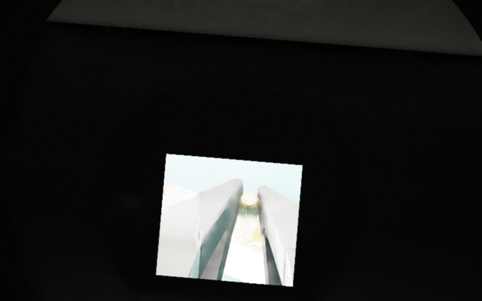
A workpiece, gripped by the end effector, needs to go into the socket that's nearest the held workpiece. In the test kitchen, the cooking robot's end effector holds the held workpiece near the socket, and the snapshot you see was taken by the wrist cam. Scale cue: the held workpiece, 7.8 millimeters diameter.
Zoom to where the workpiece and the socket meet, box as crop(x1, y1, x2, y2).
crop(200, 170, 300, 270)
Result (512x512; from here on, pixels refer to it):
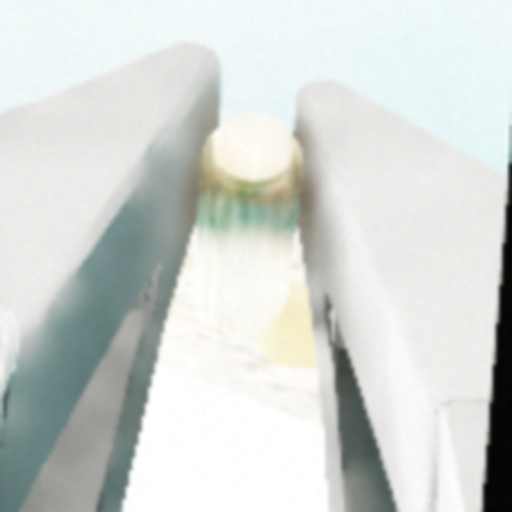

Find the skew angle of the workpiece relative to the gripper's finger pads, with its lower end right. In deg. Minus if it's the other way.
+0.2

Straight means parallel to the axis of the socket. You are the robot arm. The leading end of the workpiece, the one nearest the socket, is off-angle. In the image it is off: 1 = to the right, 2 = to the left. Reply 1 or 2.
2

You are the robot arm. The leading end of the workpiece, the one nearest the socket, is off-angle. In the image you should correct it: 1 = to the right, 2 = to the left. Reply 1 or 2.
1

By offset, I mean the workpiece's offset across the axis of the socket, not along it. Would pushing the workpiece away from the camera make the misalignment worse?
Yes

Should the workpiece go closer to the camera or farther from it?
Closer

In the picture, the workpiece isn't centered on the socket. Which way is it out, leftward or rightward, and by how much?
Leftward, 4 mm

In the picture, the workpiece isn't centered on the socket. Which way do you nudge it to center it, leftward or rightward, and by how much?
Rightward, 4 mm
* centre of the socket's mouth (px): x=303, y=324
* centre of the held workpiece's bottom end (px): x=239, y=303
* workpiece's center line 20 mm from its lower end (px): x=250, y=177
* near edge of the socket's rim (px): x=318, y=366
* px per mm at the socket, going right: 12.1
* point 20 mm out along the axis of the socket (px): x=265, y=211
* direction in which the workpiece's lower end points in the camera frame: [-0.04, 0.60, 0.80]
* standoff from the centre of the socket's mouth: 4 mm
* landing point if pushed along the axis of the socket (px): x=246, y=322
